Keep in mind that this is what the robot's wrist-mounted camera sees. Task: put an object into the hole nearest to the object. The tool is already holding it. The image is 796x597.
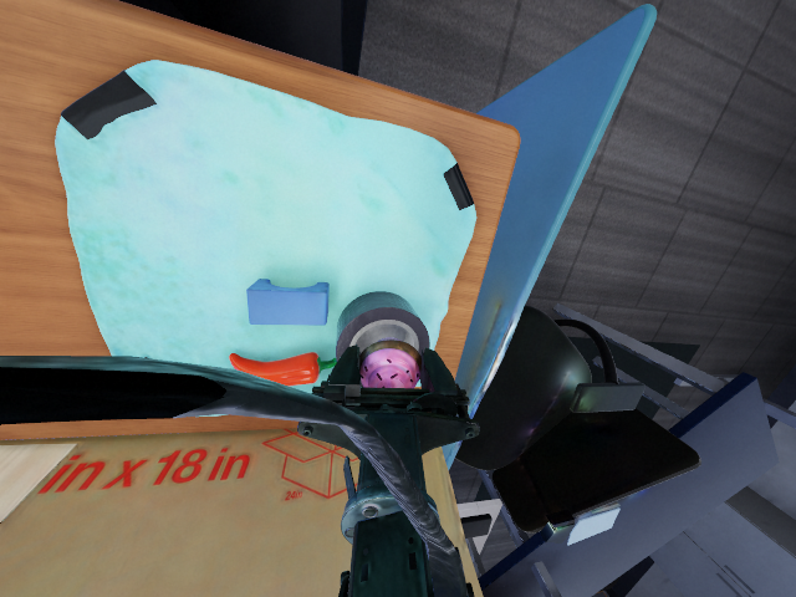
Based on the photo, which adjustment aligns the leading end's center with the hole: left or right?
left
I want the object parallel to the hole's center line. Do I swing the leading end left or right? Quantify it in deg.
left, 9 deg
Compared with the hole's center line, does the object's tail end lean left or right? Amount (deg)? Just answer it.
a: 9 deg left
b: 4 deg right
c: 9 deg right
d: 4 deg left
a
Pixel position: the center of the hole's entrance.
(384, 351)
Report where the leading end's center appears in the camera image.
(389, 351)
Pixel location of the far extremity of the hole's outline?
(391, 375)
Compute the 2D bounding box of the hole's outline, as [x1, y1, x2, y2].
[353, 324, 414, 376]
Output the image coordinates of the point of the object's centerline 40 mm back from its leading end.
(390, 383)
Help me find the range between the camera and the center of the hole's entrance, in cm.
22.3 cm
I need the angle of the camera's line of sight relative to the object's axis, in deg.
34 deg
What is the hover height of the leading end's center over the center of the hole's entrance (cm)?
0.26 cm
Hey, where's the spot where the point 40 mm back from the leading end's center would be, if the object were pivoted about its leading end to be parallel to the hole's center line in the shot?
(399, 382)
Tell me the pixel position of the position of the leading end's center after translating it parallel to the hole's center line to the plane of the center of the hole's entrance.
(388, 350)
